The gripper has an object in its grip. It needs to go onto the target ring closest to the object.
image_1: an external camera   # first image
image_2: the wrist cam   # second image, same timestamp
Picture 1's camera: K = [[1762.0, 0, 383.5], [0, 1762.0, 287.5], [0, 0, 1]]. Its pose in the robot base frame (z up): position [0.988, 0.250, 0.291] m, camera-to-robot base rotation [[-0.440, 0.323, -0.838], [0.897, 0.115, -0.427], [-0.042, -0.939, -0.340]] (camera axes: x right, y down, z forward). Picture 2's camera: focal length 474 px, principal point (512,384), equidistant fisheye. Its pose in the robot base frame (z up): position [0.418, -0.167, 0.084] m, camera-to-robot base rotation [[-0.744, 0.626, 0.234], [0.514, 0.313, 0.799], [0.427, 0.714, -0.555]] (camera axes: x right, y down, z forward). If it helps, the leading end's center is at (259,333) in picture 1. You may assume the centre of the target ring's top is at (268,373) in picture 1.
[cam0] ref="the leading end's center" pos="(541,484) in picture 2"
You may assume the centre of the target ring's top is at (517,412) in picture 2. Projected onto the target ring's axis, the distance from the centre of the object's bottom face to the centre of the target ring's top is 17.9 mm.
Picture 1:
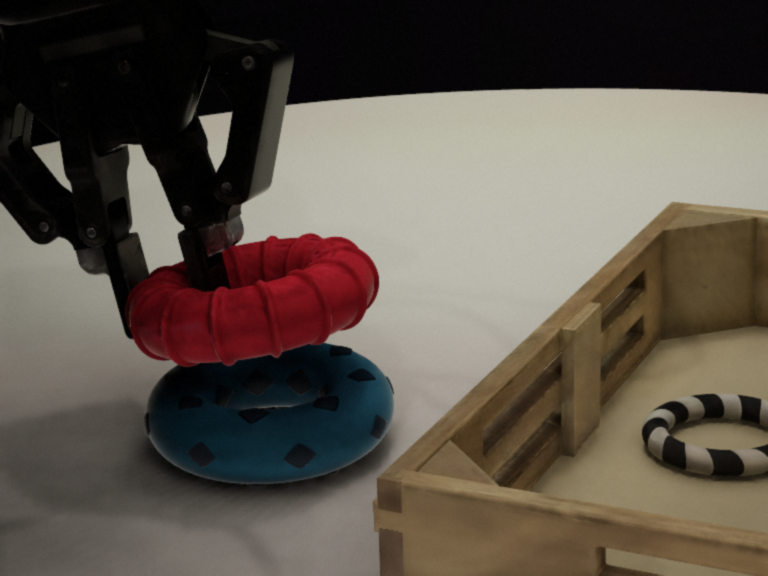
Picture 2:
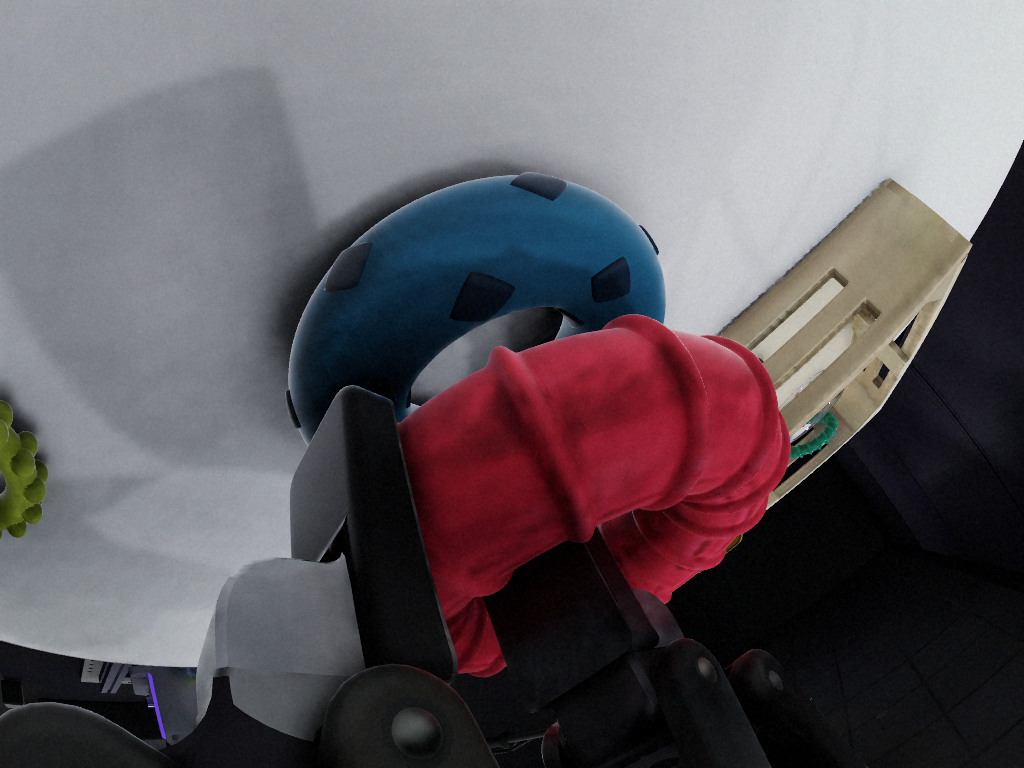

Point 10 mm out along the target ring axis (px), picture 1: (266,349)
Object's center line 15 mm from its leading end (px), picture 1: (251,296)
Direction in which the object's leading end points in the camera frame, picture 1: [0.17, 0.95, 0.26]
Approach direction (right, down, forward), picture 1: [0.04, 0.94, 0.34]
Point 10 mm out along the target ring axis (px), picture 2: (537,446)
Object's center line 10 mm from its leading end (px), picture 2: (560,522)
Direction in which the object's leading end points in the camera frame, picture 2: [-0.35, -0.65, 0.67]
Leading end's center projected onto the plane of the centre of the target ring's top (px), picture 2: (505,420)
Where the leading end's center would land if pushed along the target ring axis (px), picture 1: (262,376)

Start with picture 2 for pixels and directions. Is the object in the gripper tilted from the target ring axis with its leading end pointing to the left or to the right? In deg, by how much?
2.0 degrees right

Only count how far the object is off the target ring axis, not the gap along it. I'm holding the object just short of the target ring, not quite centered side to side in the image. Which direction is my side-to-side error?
Leftward.

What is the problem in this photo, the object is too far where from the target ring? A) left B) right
A

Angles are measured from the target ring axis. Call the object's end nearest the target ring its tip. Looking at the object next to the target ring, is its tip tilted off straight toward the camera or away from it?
Its tip is tilted off away from the camera.

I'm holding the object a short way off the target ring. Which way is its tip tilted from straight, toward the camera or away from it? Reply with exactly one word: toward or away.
away

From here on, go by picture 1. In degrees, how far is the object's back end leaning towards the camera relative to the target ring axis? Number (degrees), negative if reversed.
-5.2

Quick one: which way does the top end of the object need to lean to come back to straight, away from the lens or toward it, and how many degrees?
Toward the lens, 5.2°
